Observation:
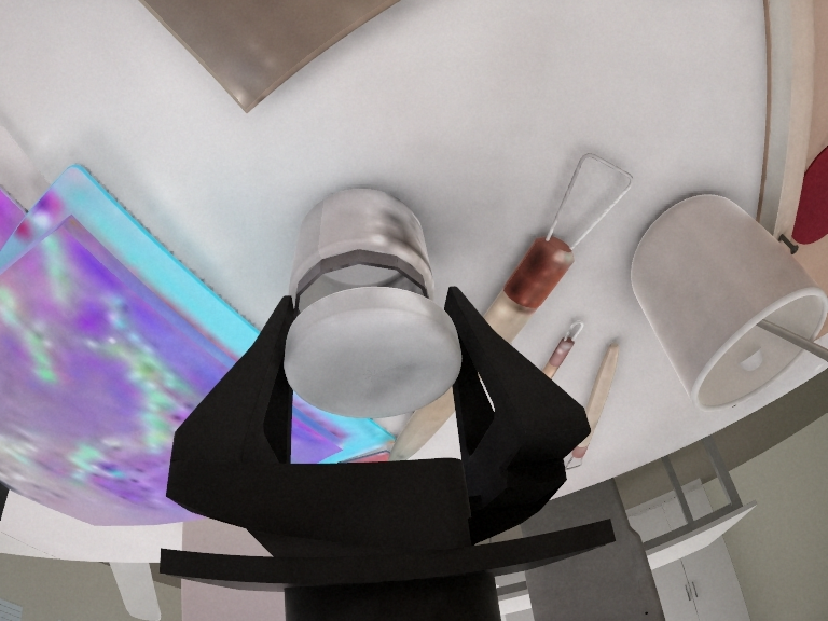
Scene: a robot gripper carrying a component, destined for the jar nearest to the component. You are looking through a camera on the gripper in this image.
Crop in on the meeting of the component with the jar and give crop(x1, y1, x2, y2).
crop(210, 160, 520, 470)
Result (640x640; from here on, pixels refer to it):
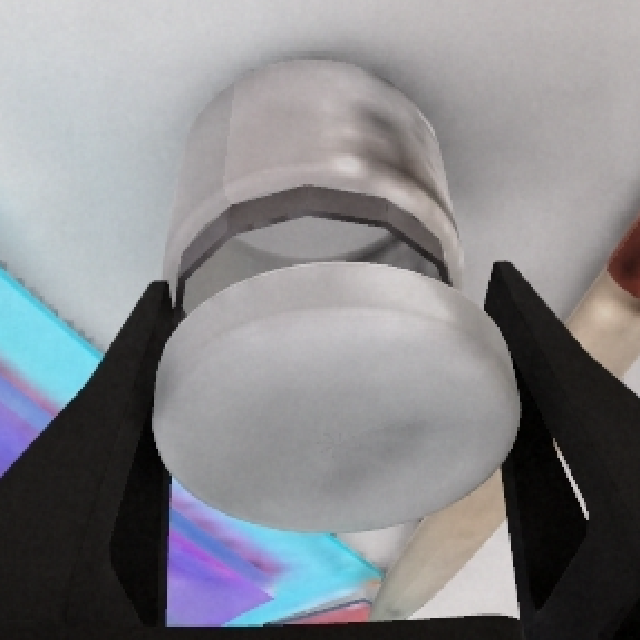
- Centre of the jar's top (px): (315, 324)
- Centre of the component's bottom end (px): (335, 393)
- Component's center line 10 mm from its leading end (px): (337, 440)
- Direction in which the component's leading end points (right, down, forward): [-0.11, -0.71, 0.69]
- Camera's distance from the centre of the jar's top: 16.6 cm
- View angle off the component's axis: 51°
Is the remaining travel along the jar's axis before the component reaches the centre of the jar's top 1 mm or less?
No
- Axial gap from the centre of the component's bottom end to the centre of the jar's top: 19.1 mm
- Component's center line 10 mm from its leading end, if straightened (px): (337, 439)
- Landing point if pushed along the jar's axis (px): (330, 315)
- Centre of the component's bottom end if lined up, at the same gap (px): (317, 403)
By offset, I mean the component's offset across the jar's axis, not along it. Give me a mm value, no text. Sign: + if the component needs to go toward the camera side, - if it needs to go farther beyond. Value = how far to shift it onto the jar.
-2.4
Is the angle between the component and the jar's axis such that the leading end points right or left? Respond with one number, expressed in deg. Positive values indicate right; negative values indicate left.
0
